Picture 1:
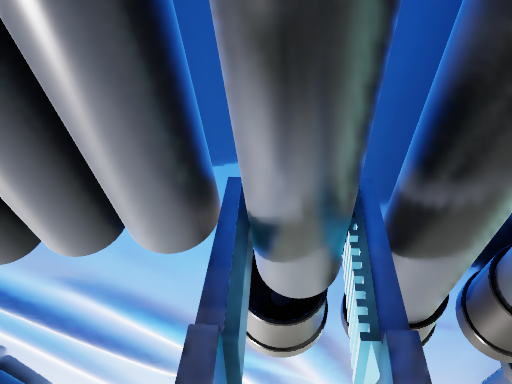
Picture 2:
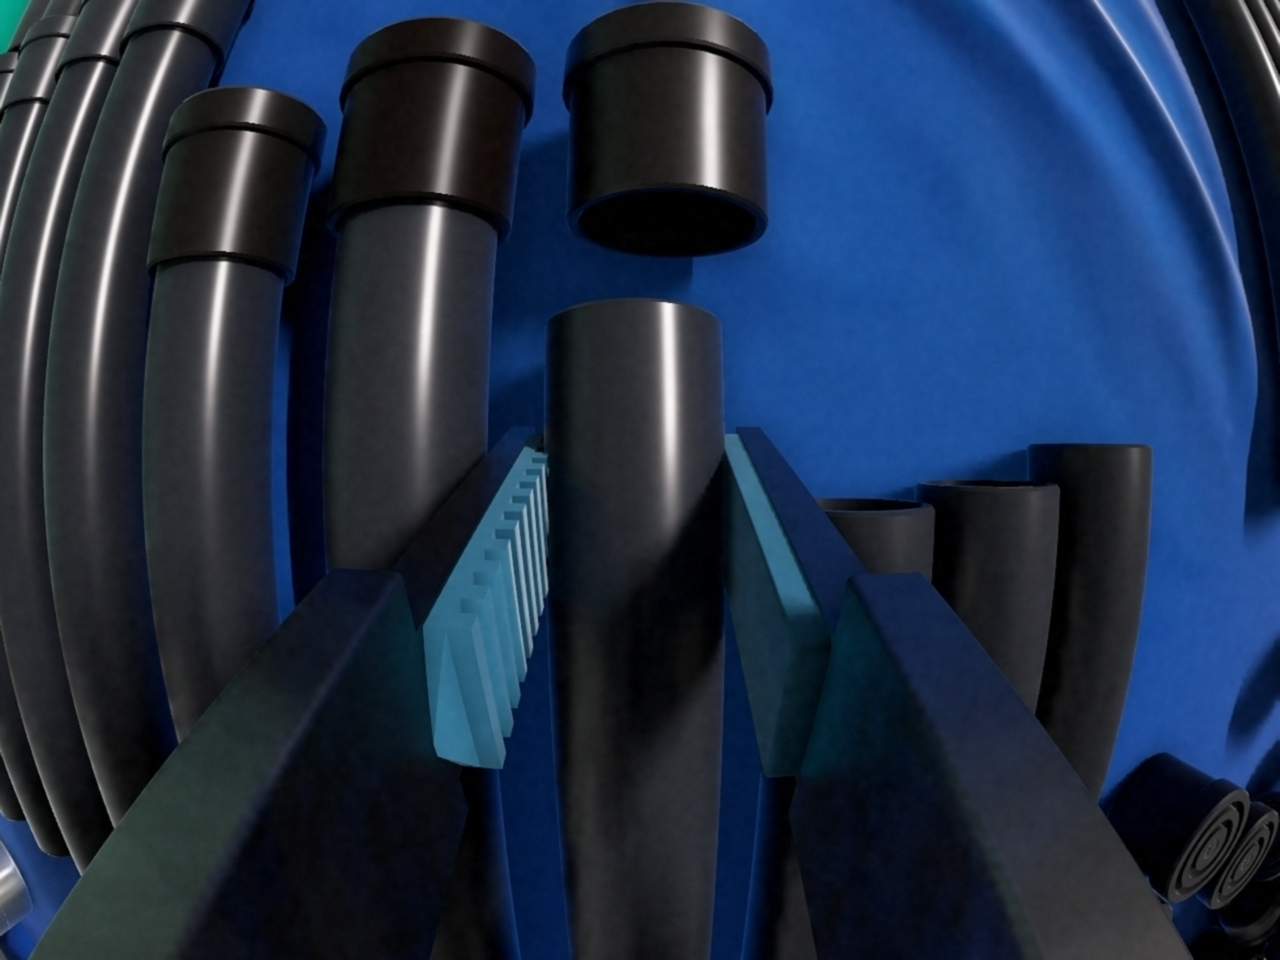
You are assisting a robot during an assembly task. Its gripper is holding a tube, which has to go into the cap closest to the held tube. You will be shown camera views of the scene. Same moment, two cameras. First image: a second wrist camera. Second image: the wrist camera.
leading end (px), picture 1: (298, 257)
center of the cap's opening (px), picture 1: (282, 280)
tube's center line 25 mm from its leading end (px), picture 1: (299, 223)
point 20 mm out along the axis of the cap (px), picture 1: (283, 254)
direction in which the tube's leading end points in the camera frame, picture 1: [0.06, 0.45, 0.89]
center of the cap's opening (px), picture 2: (667, 227)
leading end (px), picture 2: (633, 324)
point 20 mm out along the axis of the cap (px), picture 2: (665, 361)
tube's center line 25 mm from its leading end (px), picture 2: (634, 500)
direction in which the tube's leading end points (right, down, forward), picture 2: [-0.01, -1.00, 0.02]
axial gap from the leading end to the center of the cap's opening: 14.4 mm
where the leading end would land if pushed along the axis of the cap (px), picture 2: (635, 231)
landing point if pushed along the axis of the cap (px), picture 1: (296, 276)

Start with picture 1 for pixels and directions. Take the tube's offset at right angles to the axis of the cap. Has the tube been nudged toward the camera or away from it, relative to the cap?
Away from it

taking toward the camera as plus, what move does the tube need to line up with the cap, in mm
+1.9 mm

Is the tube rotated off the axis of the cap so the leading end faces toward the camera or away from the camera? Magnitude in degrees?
4.3 deg away

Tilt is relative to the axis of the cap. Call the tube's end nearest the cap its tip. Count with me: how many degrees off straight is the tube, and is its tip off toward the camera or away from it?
4.3 degrees, away from the camera.
